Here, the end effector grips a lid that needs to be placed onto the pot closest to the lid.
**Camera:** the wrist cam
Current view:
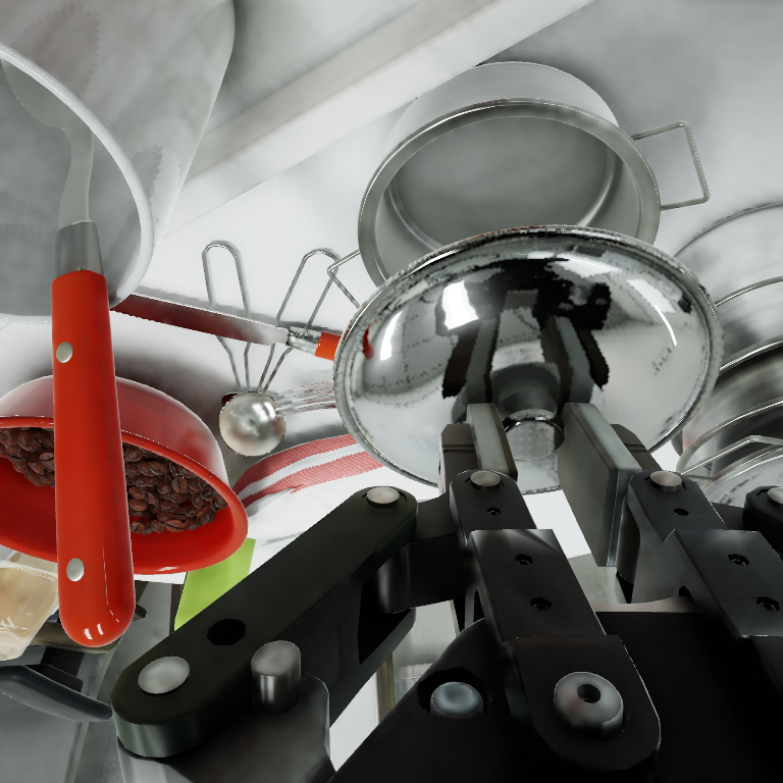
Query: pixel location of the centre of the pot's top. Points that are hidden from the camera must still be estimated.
(505, 240)

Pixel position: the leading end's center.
(521, 382)

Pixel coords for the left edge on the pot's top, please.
(360, 259)

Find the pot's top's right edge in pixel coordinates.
(661, 221)

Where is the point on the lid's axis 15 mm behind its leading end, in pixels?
(528, 428)

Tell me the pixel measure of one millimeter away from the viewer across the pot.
2.3

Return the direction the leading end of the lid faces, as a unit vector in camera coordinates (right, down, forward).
[0.00, -0.74, 0.67]

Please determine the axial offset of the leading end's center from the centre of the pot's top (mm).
72.7 mm

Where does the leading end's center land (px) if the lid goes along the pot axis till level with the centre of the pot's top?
(504, 202)

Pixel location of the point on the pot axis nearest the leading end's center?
(520, 417)

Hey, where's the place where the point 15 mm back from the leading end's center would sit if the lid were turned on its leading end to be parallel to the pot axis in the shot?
(525, 431)

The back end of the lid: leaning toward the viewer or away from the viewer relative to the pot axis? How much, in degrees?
Toward, 4°

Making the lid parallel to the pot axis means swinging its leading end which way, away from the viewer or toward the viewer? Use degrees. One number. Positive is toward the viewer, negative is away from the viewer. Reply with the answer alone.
4

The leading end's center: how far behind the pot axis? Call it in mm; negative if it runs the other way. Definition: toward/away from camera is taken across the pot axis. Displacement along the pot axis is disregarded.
-15.4

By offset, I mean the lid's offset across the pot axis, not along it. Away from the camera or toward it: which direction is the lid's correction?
Away from the camera.

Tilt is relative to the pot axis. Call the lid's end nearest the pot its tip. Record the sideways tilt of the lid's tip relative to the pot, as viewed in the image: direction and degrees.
Left, 3°

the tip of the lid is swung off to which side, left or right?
left
